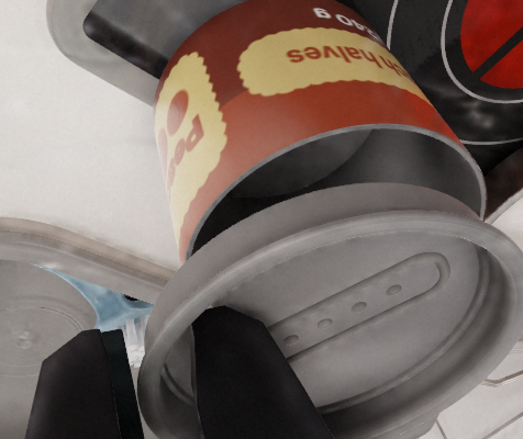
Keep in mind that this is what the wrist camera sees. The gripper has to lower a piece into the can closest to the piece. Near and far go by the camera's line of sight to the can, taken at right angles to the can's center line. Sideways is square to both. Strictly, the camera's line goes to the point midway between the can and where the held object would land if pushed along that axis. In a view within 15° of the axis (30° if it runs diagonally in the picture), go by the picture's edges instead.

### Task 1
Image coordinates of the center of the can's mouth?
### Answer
(337, 252)
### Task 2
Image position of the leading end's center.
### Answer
(321, 316)
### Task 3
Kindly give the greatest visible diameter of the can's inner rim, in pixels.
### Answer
305 px
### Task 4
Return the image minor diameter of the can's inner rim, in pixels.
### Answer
192 px
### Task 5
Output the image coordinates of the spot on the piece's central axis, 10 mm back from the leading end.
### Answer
(341, 364)
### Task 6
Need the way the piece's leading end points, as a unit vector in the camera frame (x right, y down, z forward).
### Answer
[-0.22, -0.68, 0.70]
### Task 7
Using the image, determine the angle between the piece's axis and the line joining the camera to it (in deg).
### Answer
56°
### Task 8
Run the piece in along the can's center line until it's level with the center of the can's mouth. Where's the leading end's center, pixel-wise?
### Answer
(287, 228)
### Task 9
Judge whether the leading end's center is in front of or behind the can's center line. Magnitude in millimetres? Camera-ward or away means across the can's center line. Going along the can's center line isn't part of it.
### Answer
in front, 13 mm
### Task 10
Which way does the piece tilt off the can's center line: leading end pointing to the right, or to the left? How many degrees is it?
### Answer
left, 1°
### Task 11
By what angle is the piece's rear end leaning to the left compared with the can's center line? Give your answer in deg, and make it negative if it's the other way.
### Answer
-1
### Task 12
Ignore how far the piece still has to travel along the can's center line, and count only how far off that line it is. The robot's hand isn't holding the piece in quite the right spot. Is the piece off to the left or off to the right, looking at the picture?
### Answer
It's off to the left.
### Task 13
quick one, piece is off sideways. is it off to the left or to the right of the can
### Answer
to the left
